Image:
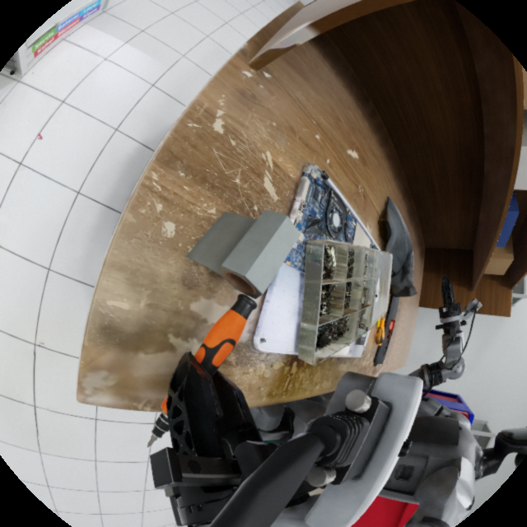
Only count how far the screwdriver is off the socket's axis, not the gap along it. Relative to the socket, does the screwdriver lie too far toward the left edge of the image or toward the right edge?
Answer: It lies too far toward the right edge.
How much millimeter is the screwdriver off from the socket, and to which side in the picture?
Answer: 11.3 mm to the right
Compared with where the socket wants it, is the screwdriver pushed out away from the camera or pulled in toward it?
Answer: Pushed out
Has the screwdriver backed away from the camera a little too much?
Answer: Yes
